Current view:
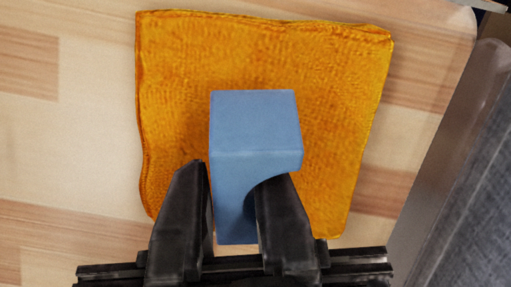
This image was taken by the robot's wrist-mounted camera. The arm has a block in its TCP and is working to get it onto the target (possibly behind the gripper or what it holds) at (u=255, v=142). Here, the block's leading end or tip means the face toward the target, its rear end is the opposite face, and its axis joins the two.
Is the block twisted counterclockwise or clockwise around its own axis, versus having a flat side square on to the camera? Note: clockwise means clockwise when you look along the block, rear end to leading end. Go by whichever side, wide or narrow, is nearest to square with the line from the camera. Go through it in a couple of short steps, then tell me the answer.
Across its leading end, its midline runs from (212, 143) to (288, 142)
Square to the camera, that would run from (213, 145) to (288, 140)
So it's rolled about 4° clockwise
Answer: clockwise
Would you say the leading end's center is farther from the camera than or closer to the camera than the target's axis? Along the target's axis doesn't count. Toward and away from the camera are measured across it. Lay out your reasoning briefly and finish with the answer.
Leading end at (250, 142), target at (255, 142)
Gap along the axis ≈ 17.0 mm
Pushed straight on, it lands at (251, 125)
Its miss has a component of 17.0 px closer to the camera
Scale that way ≈ 2.04 px/mm
Offset = 17.0 / 2.04 = 8.3 mm
Answer: closer
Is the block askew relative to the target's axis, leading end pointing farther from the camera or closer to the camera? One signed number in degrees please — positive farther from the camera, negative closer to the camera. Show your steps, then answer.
If it were straight, the block would be seen about 27° from end-on
It's seen about 50° from end-on
Its rear end leans 50 - 27 = 23° farther from the camera, so its leading end points closer to the camera
Answer: -23
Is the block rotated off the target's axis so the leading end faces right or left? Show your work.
Leading end at (250, 142)
30 mm back along its center line: (254, 206)
If it were straight, that would be at (249, 182)
The difference has a component of 4.8 px right
At about 2.87 px/mm, that's 4.8 / 2.87 = 1.7 mm
Its rear end leans asin(1.7 / 30) = 3° that way, so its leading end points left
Answer: left
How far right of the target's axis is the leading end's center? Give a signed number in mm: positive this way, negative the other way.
-2.2
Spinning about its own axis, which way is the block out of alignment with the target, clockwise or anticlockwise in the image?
It's out anticlockwise.
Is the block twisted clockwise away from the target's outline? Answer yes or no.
No
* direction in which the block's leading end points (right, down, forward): [-0.05, -0.76, 0.65]
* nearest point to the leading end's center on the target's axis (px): (256, 160)
